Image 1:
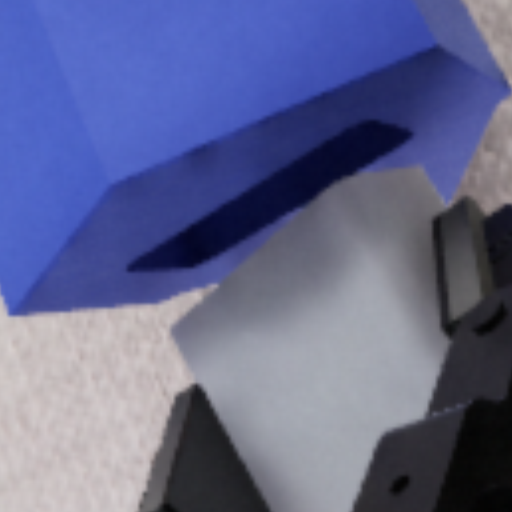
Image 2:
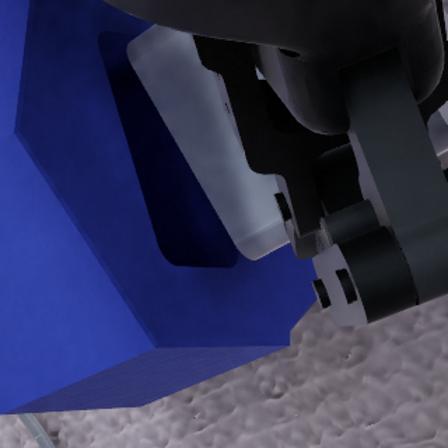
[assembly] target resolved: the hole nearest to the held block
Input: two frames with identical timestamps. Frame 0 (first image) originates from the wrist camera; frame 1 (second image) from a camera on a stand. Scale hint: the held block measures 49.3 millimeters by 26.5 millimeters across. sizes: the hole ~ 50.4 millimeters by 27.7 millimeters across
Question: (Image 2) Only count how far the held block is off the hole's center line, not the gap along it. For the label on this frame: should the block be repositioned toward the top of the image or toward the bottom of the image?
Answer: Top
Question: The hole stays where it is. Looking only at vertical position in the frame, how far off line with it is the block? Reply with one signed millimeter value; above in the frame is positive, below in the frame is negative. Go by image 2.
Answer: -2.7 mm
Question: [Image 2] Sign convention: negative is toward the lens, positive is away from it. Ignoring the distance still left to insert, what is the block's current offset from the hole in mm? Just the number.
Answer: 2.5
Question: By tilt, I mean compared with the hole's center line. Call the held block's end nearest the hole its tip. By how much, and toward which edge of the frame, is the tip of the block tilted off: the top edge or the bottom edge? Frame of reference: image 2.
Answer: 5° toward the bottom edge
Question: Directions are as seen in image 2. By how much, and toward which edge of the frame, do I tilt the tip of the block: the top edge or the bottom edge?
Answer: 5° toward the top edge
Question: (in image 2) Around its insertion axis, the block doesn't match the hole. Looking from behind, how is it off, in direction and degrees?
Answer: Counter-clockwise by 16°
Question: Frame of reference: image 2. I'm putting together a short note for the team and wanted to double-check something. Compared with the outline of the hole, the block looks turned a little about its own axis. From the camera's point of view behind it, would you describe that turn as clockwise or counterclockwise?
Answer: Counterclockwise
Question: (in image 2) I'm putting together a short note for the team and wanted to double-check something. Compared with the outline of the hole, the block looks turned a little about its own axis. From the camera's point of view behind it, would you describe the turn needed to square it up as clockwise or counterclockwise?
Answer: Clockwise
